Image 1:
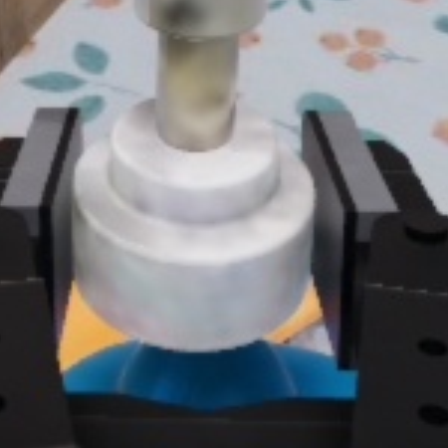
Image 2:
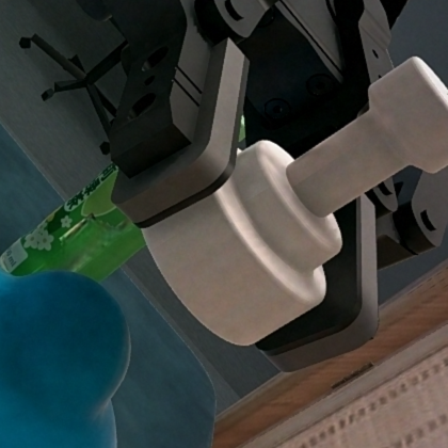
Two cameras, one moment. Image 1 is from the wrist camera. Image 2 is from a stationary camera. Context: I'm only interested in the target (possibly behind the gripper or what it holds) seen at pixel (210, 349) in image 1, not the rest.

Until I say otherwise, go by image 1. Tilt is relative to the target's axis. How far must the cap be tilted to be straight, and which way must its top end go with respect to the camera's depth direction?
7 degrees, top end toward the camera
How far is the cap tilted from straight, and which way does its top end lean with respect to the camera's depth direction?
7 degrees, top end away from the camera
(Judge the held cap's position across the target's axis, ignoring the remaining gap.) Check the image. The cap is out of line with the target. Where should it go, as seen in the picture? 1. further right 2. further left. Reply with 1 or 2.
1
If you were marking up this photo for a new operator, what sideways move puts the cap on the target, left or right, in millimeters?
Right, 4 mm
